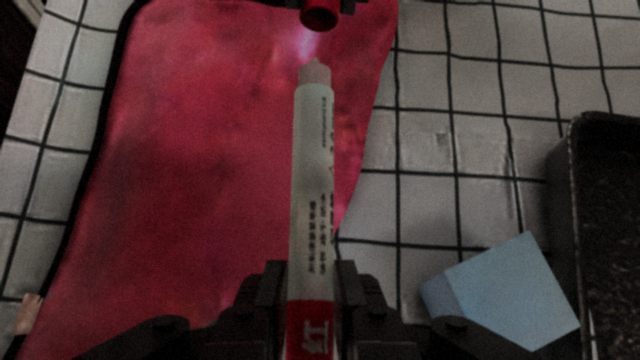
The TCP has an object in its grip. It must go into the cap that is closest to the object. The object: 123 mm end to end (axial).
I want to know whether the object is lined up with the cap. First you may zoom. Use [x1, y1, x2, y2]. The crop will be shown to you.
[220, 0, 460, 240]
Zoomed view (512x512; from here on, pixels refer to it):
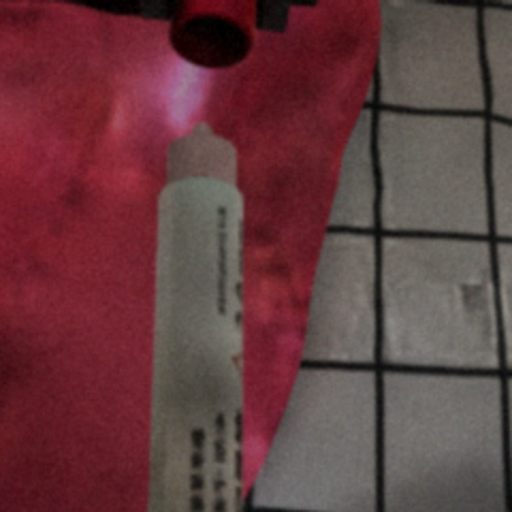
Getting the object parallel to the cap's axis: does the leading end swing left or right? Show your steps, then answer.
Leading end at [202, 124]
50 mm back along its center line: [197, 380]
If it were straight, that would be at [172, 377]
The difference has a component of 25.2 px right
At about 5.99 px/mm, that's 25.2 / 5.99 = 4.2 mm
Its back end leans asin(4.2 / 50) = 5° that way, so its leading end points left
So: right
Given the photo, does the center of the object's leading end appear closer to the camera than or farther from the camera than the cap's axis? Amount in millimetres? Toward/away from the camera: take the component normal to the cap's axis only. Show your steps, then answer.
Leading end at [202, 124], cap at [211, 42]
Gap along the axis ≈ 19.0 mm
Pushed straight in, it lands at [212, 40]
Its miss has a component of 2.0 px closer to the camera
Scale that way ≈ 3.52 px/mm
Offset = 2.0 / 3.52 = 0.6 mm
So: 0.6 mm closer
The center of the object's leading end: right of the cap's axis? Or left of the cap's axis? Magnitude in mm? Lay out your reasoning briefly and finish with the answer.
Leading end at [202, 124], cap at [211, 42]
Gap along the axis ≈ 19.0 mm
Pushed straight in, it lands at [212, 40]
Its miss has a component of 0.5 px right
Scale that way ≈ 5.24 px/mm
Offset = 0.5 / 5.24 = 0.1 mm
So: 0.1 mm right
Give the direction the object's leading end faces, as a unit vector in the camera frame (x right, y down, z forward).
[0.01, -0.95, 0.32]
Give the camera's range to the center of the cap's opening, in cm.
19.9 cm
